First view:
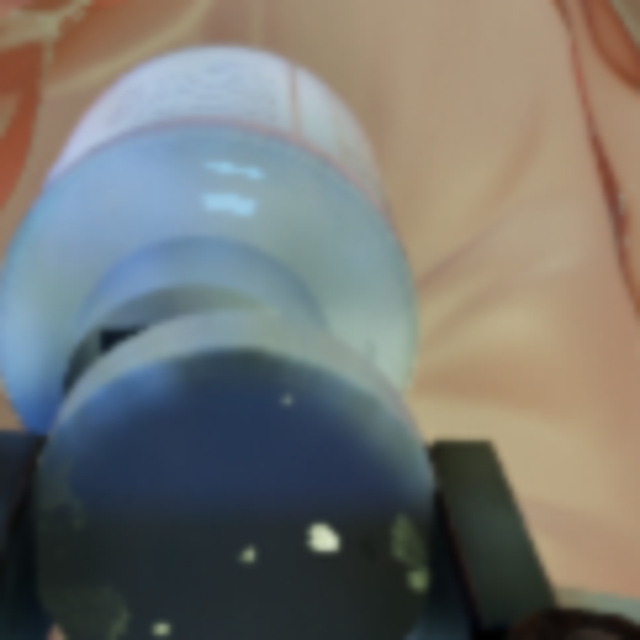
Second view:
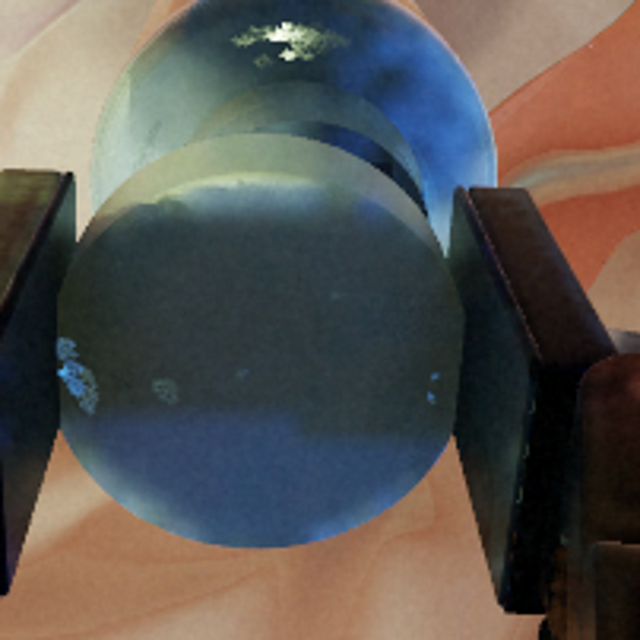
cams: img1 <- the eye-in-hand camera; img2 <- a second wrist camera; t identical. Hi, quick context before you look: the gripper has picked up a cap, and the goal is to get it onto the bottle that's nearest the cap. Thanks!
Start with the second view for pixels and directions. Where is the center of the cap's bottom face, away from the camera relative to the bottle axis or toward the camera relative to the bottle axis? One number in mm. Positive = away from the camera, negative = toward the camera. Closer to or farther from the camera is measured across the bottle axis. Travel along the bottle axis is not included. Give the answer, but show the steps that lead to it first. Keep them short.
The second view: leading end at (259, 318), bottle at (300, 248)
The first view: leading end at (233, 495), bottle at (195, 411)
Let g be the gap along the axis, d the offset away from the second view's camera, and s the offset to the right in the second view
s ≈ -4.8 mm
In the second view it looks 6.6 mm out along the axis: 0.36 g + 0.93 d + 0.04 s = 6.6
In the first view it looks 8.1 mm out along the axis: 0.41 g - 0.89 d + 0.17 s = 8.1
Solving: g = 20.4 mm, d = -0.6 mm
Answer: -0.6
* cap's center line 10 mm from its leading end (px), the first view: (231, 539)
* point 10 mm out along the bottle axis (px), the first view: (190, 449)
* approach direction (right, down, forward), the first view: [0.07, -0.40, 0.91]
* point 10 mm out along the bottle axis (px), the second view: (303, 282)
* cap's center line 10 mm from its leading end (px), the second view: (259, 368)
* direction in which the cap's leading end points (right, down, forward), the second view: [-0.03, -0.35, 0.94]
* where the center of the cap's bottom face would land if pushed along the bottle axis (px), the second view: (259, 246)
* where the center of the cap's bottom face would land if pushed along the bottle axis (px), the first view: (237, 413)
